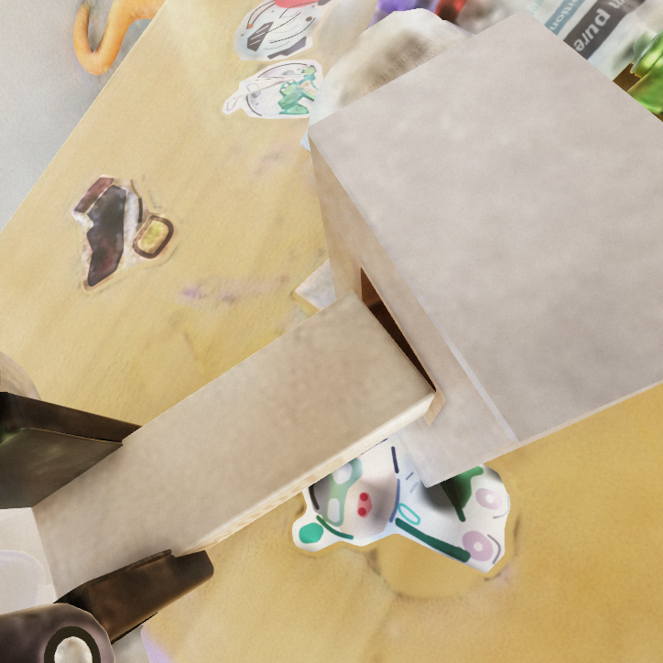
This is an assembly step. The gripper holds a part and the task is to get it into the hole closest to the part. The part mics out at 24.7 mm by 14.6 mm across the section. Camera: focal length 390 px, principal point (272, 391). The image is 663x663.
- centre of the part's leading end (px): (391, 352)
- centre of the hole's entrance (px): (393, 342)
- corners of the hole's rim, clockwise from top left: (360, 265), (436, 389), (424, 414), (362, 309)
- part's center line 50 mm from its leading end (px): (176, 489)
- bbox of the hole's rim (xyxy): [360, 265, 436, 414]
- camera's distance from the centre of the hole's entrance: 8.1 cm
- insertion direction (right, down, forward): [0.90, -0.43, -0.09]
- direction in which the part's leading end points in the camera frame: [0.84, -0.54, -0.06]
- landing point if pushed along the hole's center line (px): (398, 348)
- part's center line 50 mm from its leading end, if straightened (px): (164, 460)

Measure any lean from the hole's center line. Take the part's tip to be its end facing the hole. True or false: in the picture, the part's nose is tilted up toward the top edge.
True

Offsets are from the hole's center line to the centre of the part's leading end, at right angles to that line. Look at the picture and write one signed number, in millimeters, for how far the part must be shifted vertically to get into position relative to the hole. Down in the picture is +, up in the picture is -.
-1.4 mm

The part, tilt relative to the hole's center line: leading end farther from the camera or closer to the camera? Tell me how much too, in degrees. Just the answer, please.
farther, 2°

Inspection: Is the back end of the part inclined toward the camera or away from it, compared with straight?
The back end is inclined 2° toward the camera.

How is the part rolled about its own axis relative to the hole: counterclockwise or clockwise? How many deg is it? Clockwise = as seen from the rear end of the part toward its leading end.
clockwise, 1°
